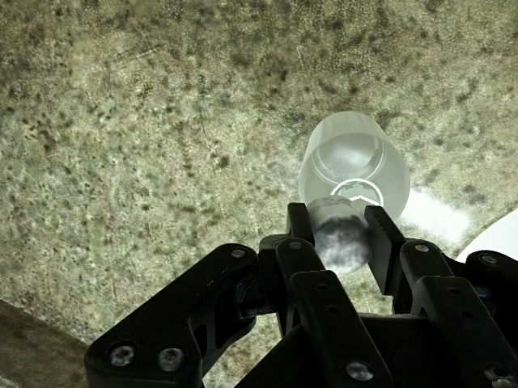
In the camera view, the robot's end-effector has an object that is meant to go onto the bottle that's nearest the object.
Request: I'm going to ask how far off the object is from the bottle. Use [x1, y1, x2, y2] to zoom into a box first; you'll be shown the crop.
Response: [220, 130, 420, 330]
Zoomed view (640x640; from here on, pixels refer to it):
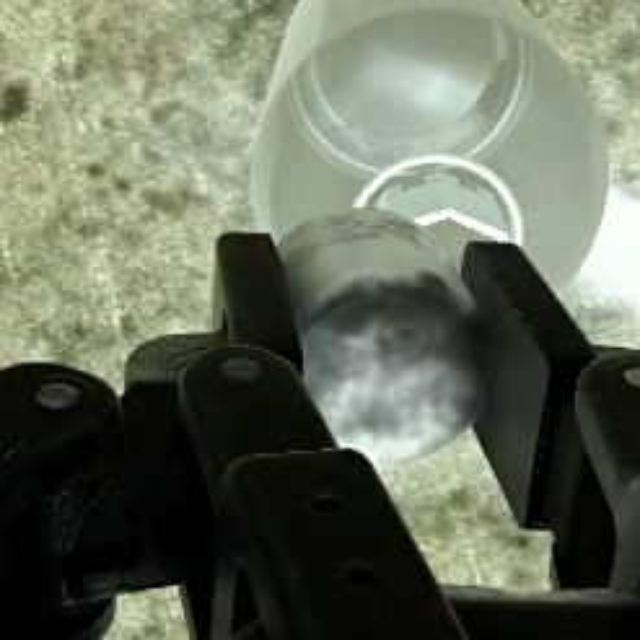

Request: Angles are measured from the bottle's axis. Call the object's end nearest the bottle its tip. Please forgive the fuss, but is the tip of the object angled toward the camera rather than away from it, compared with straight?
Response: Yes

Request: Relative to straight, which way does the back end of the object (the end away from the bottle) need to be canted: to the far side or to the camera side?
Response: Camera side

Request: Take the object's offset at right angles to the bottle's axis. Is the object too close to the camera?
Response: Yes.

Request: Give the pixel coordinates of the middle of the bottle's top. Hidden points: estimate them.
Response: [442, 284]

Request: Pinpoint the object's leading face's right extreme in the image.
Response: [458, 290]

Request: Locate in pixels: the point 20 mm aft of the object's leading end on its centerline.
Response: [380, 370]

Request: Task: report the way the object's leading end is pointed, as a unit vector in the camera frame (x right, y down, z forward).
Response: [0.01, -0.35, 0.94]

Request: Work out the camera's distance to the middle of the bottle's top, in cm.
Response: 18.9 cm

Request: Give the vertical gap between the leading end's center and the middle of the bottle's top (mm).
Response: 10.1 mm

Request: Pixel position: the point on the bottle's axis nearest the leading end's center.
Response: [446, 310]

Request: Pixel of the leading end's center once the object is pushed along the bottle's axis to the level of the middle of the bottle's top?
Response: [355, 276]
